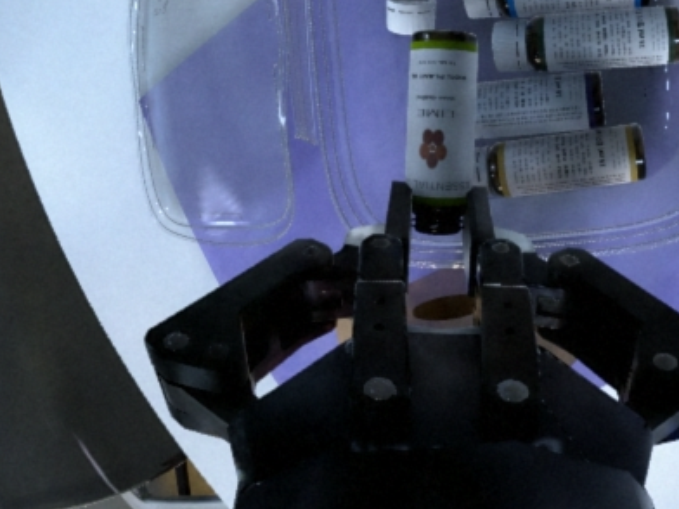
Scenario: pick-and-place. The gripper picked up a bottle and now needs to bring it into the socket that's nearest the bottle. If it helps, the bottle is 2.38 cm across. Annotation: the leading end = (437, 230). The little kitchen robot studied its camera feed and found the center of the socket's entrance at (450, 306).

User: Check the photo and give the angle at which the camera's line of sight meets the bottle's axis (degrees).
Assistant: 77°
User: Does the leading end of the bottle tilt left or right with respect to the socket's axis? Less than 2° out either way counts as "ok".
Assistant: left
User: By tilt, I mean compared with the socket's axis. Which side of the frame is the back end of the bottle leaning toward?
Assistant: Right
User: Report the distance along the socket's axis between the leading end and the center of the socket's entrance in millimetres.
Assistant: 28 mm
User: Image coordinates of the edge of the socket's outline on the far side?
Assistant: (448, 295)
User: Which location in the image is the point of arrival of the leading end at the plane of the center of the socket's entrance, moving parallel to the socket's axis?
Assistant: (449, 303)
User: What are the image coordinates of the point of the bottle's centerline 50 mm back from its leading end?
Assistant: (442, 90)
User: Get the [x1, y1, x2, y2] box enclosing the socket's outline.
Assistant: [411, 294, 488, 320]
